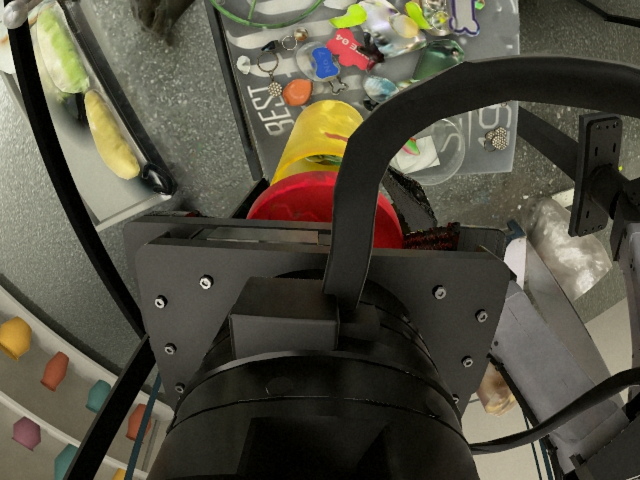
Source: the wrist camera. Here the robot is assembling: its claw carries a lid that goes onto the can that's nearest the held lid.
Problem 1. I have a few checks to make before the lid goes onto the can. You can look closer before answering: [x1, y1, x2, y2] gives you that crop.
[170, 100, 450, 380]
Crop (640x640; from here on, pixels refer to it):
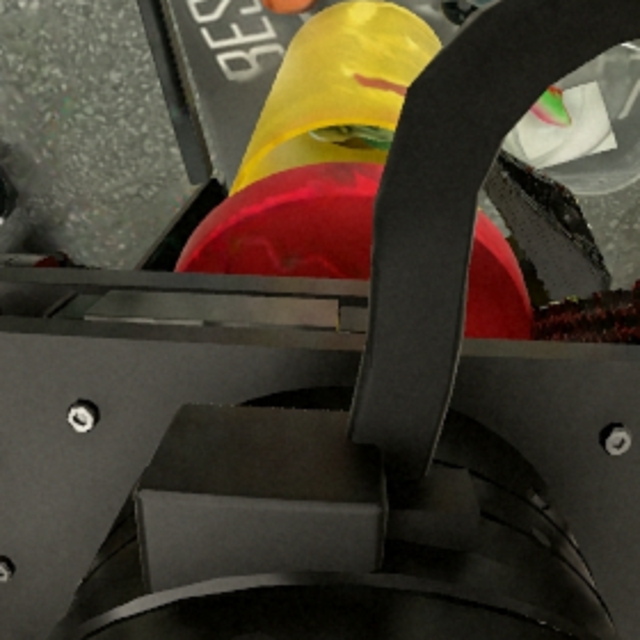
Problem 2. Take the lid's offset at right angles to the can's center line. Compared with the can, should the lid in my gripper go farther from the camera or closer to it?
It should go farther from the camera.
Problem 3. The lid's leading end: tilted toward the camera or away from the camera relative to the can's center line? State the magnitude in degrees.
away, 0.3 degrees
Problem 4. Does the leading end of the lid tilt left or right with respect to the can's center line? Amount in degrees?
left, 0.5 degrees
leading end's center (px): (347, 326)
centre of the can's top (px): (352, 240)
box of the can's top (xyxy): [222, 118, 482, 341]
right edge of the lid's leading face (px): (523, 334)
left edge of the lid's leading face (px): (171, 317)
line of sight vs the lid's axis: 37.6 degrees
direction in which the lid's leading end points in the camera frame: [0.03, -0.60, 0.80]
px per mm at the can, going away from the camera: 2.7
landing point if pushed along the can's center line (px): (354, 211)
